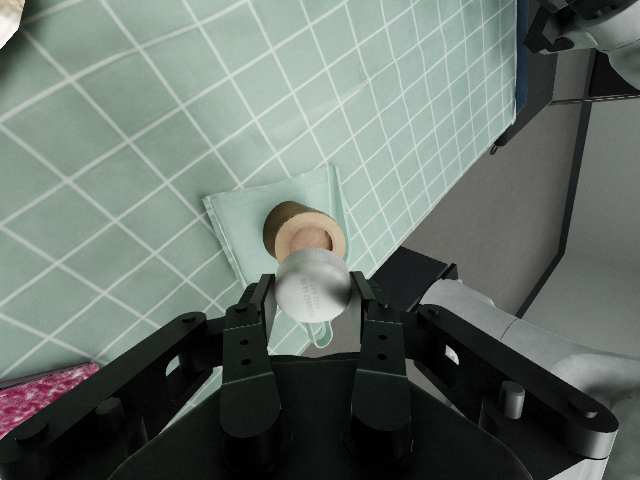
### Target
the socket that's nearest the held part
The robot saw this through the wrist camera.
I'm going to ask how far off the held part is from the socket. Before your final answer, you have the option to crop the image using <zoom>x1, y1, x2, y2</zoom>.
<zoom>190, 160, 400, 370</zoom>
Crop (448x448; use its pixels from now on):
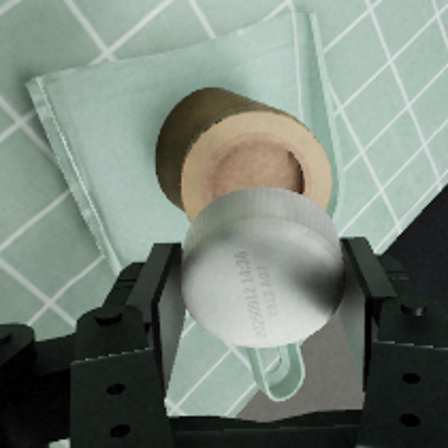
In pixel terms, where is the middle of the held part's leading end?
(262, 251)
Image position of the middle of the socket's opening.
(256, 186)
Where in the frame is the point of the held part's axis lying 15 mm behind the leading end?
(263, 289)
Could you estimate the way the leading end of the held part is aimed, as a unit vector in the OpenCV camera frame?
[-0.04, -0.52, 0.86]
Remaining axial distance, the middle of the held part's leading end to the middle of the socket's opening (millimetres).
Can't tell exactly at this size: roughly 95 to 122 mm. A closer look would help.
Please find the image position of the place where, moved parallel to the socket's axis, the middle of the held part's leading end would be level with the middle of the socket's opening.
(242, 155)
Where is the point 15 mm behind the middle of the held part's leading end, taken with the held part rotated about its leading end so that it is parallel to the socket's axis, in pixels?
(267, 276)
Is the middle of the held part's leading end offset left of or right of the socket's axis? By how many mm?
Left, 3.2 mm
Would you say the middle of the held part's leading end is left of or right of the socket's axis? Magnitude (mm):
Left, 3.2 mm
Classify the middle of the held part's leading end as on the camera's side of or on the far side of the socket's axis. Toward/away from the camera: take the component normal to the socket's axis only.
Camera's side
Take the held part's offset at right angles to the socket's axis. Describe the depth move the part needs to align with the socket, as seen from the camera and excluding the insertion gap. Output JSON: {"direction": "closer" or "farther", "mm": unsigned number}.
{"direction": "farther", "mm": 15.3}
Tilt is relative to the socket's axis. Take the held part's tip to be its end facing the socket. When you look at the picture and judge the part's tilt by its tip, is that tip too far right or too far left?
The tip is too far right.
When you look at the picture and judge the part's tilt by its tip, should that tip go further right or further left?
The tip should go further left.
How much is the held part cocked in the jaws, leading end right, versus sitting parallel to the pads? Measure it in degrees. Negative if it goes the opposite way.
0.3
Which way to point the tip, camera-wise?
Away from the camera.
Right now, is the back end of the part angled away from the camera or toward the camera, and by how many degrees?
Away from the camera, 13.9 degrees
